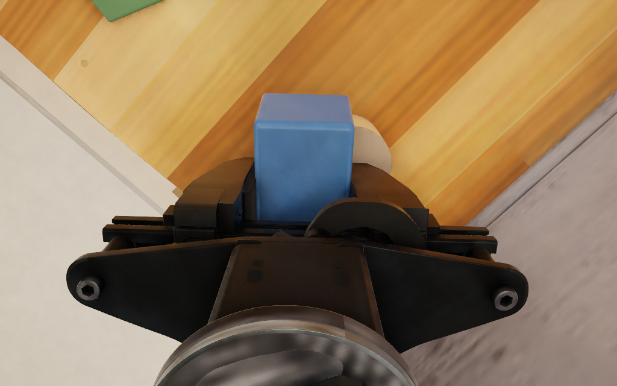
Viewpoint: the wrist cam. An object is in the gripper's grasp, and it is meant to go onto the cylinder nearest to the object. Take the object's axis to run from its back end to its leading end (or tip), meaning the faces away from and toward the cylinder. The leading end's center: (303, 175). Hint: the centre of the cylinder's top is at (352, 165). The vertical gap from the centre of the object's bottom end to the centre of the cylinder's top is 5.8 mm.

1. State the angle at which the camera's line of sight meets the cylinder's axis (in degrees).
14 degrees
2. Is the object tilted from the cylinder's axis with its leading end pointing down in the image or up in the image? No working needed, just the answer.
Up
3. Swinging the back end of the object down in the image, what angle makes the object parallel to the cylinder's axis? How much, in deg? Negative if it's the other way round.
-10
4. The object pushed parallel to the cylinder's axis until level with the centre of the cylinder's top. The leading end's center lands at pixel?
(304, 171)
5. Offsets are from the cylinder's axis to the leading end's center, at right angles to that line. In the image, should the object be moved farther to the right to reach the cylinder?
Yes
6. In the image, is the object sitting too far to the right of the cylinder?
No
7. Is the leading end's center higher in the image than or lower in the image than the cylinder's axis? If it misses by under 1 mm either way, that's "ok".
Lower
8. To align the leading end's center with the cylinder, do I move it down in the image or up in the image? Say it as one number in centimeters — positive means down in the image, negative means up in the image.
-0.26
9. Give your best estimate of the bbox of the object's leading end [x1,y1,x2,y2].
[262, 91, 349, 248]
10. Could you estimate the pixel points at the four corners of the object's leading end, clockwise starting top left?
(262, 91), (349, 94), (339, 248), (264, 246)
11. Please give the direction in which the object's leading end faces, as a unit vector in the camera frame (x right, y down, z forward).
[0.01, -0.45, 0.89]
